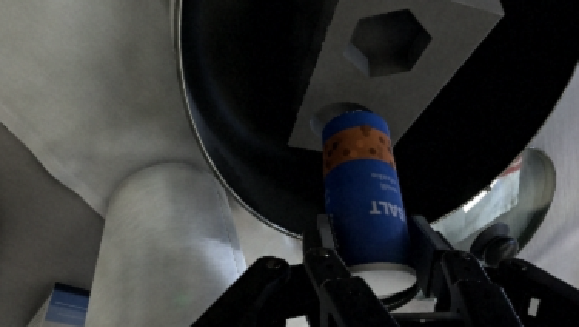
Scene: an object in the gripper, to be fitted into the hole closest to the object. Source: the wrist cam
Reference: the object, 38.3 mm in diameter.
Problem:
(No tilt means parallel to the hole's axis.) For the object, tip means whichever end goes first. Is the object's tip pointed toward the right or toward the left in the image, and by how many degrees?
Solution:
Toward the left, 4°
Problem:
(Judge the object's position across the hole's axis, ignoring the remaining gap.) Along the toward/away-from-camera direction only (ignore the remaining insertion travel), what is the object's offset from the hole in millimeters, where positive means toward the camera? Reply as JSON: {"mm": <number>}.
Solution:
{"mm": 19.4}
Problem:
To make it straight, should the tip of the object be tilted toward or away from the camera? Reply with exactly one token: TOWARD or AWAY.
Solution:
TOWARD
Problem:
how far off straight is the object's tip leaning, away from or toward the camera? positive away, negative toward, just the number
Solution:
+5°
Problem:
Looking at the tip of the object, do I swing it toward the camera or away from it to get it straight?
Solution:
Toward
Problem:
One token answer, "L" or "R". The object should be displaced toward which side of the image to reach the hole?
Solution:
L
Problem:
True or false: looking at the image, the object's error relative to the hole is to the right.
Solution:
True
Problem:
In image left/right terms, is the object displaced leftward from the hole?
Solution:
No
